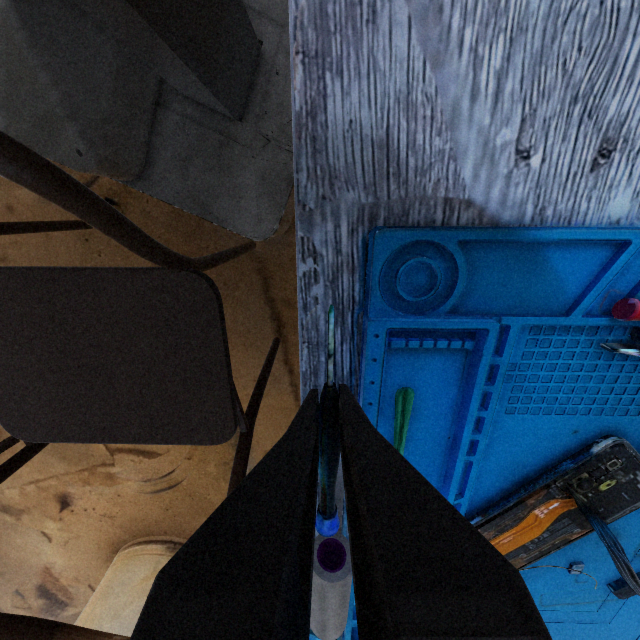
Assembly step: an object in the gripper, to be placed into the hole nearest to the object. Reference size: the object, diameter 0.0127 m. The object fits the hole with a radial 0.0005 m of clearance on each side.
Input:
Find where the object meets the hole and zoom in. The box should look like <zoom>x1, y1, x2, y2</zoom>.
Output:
<zoom>230, 440, 390, 600</zoom>
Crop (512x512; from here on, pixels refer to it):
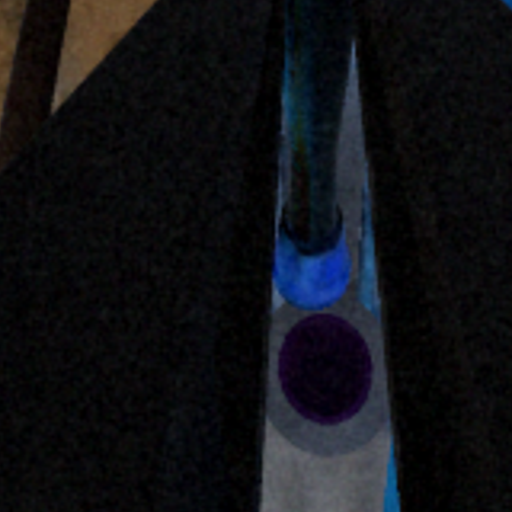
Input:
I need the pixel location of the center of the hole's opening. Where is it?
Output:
(325, 366)
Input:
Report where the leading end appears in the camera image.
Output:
(310, 270)
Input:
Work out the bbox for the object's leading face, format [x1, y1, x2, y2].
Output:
[270, 229, 350, 314]
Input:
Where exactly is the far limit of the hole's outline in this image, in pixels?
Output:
(327, 320)
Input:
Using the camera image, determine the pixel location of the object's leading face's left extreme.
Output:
(271, 265)
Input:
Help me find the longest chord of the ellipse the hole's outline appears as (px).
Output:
96 px
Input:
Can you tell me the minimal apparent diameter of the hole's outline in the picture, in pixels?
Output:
81 px
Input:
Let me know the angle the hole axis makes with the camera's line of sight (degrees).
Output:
28 degrees
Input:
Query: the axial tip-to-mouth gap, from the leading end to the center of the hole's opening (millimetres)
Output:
23.9 mm
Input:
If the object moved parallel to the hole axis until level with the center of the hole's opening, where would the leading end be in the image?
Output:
(305, 362)
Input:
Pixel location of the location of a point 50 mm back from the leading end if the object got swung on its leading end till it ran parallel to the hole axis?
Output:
(323, 34)
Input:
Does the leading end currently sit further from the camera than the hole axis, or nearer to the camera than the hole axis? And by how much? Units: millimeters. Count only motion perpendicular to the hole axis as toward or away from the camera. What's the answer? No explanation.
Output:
further, 0.1 mm
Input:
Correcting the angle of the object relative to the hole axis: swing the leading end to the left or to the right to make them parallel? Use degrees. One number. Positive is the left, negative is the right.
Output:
1
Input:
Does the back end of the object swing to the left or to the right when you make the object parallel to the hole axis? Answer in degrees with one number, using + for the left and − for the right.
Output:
-1
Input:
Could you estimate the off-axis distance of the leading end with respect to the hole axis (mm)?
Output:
3.4 mm
